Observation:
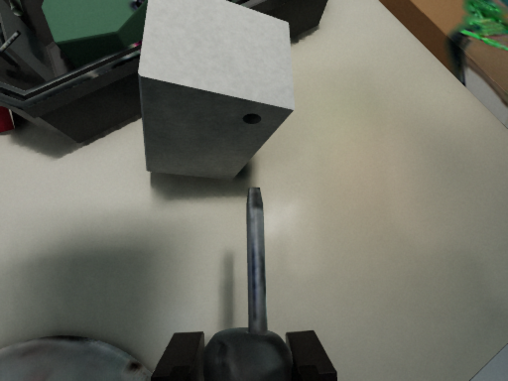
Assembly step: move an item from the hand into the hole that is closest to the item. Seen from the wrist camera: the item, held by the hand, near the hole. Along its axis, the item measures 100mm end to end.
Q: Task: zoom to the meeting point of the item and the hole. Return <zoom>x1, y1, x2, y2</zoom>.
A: <zoom>100, 10, 360, 270</zoom>
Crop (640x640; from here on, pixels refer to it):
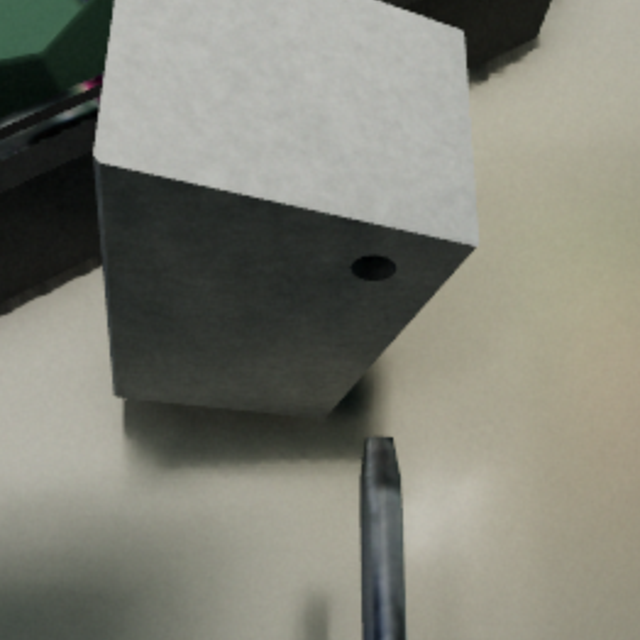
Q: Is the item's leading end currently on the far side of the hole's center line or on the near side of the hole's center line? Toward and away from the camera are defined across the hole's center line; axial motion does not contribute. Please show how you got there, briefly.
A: Leading end at (379, 437), hole at (373, 268)
Gap along the axis ≈ 25.2 mm
Pushed straight in, it lands at (376, 258)
Its miss has a component of 10.4 px to the near side
Scale that way ≈ 4.15 px/mm
Offset = 10.4 / 4.15 = 2.5 mm
Final answer: near side
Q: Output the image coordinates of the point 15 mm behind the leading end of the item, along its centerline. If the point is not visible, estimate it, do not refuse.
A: (381, 561)
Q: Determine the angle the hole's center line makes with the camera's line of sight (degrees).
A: 58
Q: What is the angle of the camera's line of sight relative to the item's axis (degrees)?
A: 76
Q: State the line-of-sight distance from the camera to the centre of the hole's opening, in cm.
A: 8.9 cm
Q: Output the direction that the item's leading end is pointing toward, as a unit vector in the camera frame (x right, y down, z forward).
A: [-0.01, -0.97, 0.23]
